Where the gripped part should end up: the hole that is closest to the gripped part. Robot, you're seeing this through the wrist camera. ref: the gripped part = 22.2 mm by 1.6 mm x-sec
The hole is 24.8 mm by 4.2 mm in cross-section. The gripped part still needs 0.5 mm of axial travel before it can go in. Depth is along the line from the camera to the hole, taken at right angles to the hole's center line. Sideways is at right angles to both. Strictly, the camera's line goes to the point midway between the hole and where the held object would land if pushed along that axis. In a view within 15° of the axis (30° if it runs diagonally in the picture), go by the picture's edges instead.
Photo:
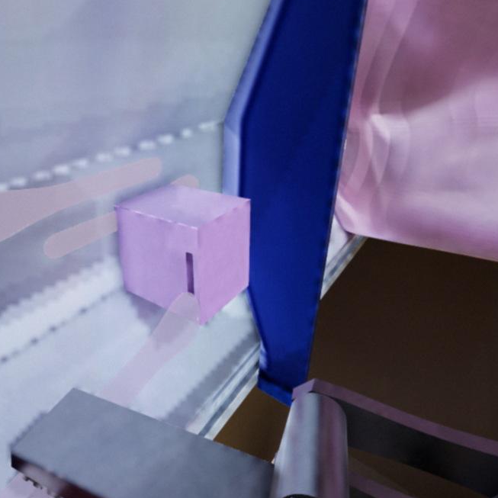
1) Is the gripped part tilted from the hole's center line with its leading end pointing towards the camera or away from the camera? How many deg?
16° away

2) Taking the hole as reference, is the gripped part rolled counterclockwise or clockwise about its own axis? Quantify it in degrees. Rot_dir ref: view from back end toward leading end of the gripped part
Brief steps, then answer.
Across its leading end, its midline runs from (195, 295) to (200, 312)
Matched to the hole, that would run from (198, 295) to (197, 312)
So it's rolled about 19° counterclockwise
=> 19° counterclockwise

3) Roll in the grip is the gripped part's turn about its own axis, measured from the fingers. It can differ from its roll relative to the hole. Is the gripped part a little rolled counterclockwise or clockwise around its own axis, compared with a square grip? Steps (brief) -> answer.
Across its leading end, its midline runs from (195, 295) to (200, 312)
Square in the fingers, that would run from (199, 295) to (196, 312)
So it's rolled about 25° counterclockwise
=> counterclockwise

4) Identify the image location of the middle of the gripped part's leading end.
(197, 304)

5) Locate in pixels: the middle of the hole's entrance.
(190, 275)

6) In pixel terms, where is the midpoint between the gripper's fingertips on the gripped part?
(55, 460)

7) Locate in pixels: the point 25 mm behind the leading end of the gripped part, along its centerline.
(176, 328)

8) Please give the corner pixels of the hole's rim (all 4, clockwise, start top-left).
(185, 251), (192, 254), (194, 297), (187, 294)

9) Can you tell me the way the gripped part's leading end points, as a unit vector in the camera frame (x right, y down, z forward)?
[0.43, -0.23, 0.87]

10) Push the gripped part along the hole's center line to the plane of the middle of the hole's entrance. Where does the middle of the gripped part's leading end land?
(198, 303)

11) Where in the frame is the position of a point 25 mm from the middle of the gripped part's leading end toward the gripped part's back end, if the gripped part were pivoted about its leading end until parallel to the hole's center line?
(164, 330)
